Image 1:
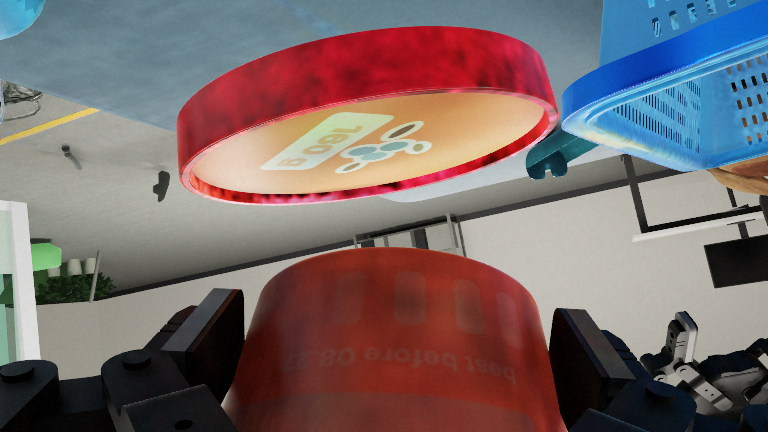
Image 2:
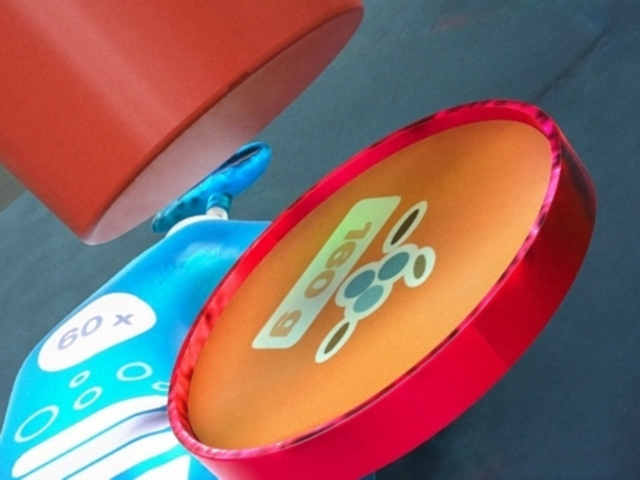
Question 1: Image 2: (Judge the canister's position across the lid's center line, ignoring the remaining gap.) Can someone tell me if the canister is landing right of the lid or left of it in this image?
It's landing left of it.
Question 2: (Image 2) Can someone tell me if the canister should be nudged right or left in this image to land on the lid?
It should be nudged right.
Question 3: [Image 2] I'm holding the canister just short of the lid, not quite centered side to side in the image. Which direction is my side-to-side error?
Leftward.
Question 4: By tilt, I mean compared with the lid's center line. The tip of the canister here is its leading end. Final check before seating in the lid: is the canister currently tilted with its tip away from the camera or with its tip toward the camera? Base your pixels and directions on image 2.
It is tilted with its tip 29° toward the camera.
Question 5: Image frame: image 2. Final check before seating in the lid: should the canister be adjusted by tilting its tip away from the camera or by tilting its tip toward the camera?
It should be adjusted by tilting its tip 29° away from the camera.
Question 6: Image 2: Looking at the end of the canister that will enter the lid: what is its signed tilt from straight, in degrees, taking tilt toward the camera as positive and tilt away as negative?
29°
